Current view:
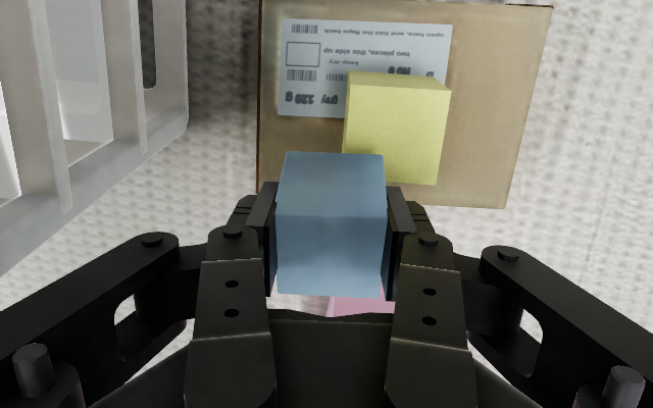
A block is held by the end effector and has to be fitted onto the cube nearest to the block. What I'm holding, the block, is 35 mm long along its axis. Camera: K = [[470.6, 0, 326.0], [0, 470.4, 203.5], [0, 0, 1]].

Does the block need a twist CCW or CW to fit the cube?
It needs a 2° twist CW.
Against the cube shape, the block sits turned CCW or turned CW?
CCW
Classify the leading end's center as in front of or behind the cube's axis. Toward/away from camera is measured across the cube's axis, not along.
behind
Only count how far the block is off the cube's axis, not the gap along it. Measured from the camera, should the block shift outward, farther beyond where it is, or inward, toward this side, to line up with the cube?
Inward
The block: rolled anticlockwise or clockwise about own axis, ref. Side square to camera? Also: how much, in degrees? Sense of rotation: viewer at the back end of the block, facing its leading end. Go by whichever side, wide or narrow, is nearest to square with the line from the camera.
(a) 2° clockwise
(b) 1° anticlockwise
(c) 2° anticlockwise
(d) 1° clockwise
c
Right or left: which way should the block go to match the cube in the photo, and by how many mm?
Right, 24 mm
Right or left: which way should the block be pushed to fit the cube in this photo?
It should be pushed to the right.
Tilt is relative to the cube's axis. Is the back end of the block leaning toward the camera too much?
No
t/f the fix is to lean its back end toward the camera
true
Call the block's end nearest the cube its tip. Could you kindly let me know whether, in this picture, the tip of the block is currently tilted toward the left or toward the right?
The tip is tilted toward the right.
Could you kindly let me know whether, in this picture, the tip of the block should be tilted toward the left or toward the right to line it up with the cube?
The tip should be tilted toward the left.
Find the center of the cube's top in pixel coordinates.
(394, 136)
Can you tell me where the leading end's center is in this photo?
(333, 192)
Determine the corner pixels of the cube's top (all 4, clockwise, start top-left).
(349, 83), (452, 90), (436, 186), (341, 178)
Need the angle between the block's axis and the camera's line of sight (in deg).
36
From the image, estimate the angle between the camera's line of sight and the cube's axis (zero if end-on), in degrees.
16
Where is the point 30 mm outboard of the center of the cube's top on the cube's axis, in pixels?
(403, 163)
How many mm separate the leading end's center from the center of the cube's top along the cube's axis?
5 mm
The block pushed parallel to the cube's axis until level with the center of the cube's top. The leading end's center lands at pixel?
(334, 186)
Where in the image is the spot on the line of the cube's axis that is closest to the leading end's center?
(396, 140)
